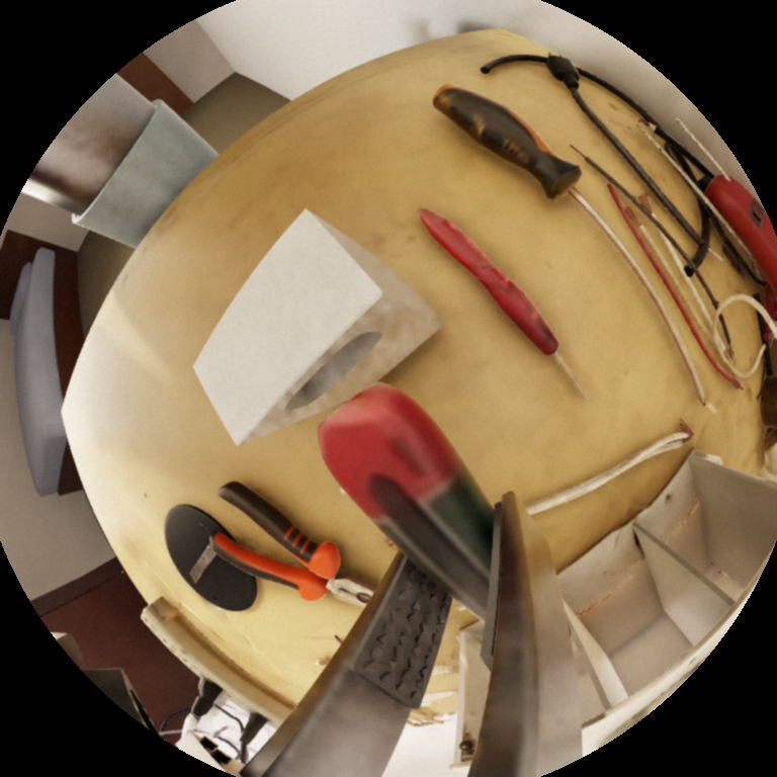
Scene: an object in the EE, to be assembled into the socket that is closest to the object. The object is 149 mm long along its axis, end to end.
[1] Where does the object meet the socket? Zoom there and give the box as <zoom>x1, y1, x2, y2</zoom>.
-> <zoom>130, 210, 550, 630</zoom>
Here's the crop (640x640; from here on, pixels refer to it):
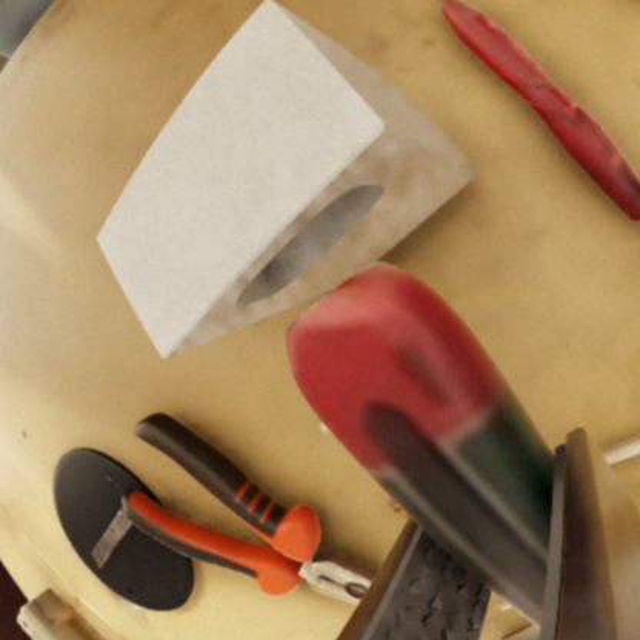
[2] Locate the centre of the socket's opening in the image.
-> x=308, y=248
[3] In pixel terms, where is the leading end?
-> x=330, y=294
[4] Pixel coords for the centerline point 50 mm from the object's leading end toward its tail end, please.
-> x=497, y=500
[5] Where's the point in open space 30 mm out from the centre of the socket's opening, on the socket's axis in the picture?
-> x=409, y=381
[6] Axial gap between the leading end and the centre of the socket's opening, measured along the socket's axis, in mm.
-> 10 mm
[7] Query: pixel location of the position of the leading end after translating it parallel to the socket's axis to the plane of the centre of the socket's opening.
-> x=297, y=250
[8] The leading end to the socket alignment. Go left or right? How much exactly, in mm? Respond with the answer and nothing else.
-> right, 2 mm
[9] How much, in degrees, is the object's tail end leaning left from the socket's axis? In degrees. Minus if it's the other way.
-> 0
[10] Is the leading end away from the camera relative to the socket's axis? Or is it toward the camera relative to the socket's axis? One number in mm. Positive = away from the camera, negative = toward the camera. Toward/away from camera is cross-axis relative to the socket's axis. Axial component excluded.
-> -3
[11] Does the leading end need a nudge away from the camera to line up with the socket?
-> yes
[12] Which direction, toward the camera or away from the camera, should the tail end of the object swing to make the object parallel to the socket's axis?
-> toward
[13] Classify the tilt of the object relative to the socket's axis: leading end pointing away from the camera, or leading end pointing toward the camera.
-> toward
